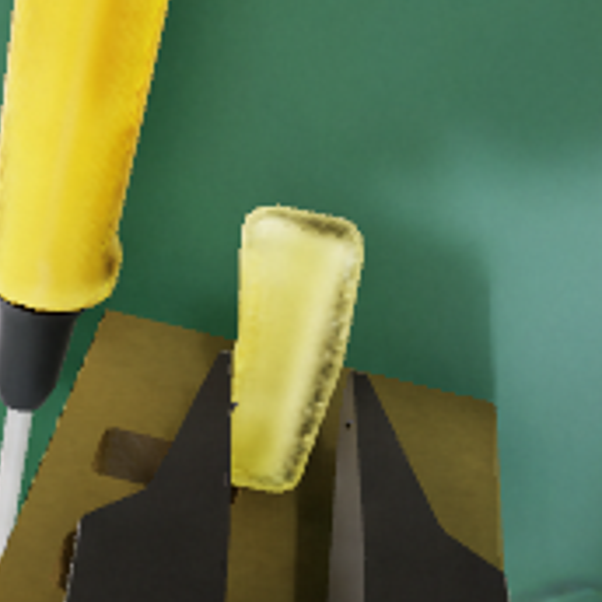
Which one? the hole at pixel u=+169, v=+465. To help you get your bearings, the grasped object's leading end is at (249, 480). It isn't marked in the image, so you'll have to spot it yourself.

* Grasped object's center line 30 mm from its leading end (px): (305, 263)
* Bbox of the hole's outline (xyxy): [88, 425, 246, 506]
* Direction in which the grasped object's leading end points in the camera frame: [-0.21, 0.76, 0.61]
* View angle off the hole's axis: 50 degrees
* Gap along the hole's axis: 0.9 mm
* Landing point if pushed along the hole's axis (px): (247, 485)
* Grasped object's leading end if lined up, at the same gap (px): (171, 459)
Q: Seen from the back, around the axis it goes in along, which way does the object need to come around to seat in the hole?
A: Clockwise
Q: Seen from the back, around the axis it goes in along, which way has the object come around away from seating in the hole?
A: Counterclockwise
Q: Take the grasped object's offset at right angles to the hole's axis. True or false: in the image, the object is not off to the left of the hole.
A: True
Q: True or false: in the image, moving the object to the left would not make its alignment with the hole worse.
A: True
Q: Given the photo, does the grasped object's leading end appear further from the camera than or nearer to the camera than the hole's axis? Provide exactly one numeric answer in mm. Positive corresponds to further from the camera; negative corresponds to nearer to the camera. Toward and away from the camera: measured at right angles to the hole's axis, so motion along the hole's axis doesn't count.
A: -0.4
